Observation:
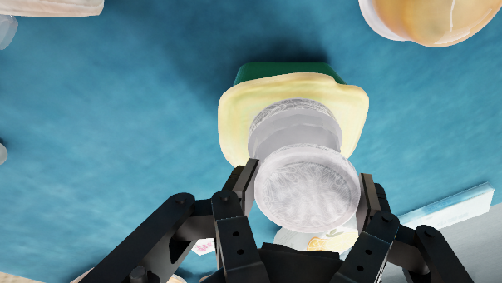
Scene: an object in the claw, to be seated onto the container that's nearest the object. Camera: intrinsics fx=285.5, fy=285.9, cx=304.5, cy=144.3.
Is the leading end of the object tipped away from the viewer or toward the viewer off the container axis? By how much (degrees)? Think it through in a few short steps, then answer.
If it were straight, the object would be seen about 55° from end-on
It's seen about 41° from end-on
Its rear end leans 55 - 41 = 14° toward the viewer, so its leading end points away from the viewer
=> 14 degrees away
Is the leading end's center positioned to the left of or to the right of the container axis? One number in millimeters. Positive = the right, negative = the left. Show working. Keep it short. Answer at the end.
Leading end at (307, 186), container at (298, 156)
Gap along the axis ≈ 18.7 mm
Pushed straight on, it lands at (302, 163)
Its miss has a component of 2.9 px to the right
Scale that way ≈ 1.56 px/mm
Offset = 2.9 / 1.56 = 1.9 mm
=> 1.9
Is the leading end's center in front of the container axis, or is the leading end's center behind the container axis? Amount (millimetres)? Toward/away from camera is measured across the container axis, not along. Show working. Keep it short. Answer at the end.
Leading end at (307, 186), container at (298, 156)
Gap along the axis ≈ 18.7 mm
Pushed straight on, it lands at (302, 163)
Its miss has a component of 7.9 px away from the viewer
Scale that way ≈ 1.01 px/mm
Offset = 7.9 / 1.01 = 7.8 mm
=> 7.8 mm behind
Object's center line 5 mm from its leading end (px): (306, 192)
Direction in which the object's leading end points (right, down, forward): [0.08, -0.54, 0.84]
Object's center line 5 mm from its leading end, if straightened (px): (308, 193)
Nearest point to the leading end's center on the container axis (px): (302, 179)
